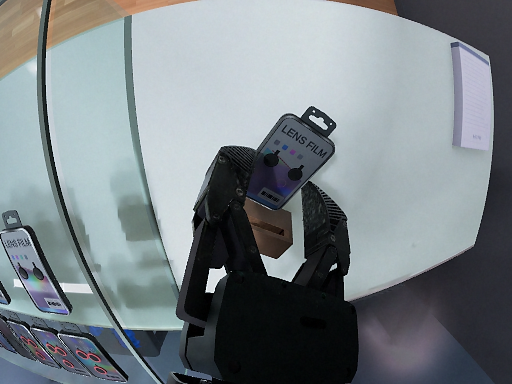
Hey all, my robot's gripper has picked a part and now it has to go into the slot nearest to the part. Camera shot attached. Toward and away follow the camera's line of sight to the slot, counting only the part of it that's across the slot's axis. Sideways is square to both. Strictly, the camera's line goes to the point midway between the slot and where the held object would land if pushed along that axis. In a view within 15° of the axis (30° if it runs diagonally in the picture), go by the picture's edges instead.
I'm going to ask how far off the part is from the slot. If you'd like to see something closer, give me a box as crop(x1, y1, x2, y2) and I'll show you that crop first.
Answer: crop(130, 90, 360, 320)
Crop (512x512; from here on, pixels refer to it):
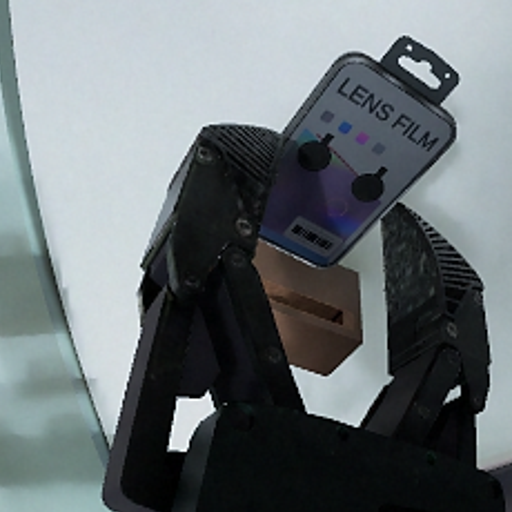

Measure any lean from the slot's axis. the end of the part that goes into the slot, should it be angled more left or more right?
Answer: right

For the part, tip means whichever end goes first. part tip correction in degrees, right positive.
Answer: 5

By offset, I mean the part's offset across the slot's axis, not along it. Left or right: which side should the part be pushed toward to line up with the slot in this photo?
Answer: right

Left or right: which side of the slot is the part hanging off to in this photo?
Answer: left

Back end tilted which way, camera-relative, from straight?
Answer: Away from the camera.

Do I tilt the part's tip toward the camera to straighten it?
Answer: No.

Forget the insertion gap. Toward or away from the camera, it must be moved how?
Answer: Toward the camera

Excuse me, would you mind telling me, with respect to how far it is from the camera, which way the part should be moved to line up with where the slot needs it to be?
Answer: Nearer the camera

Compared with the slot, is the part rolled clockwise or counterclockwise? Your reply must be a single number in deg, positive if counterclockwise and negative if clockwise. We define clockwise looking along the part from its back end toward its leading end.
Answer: -1
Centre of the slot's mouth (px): (290, 298)
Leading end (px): (276, 243)
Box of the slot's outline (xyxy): [232, 269, 343, 326]
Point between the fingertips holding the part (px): (341, 154)
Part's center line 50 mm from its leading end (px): (342, 166)
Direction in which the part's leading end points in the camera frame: [-0.53, 0.63, 0.57]
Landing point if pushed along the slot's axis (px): (261, 266)
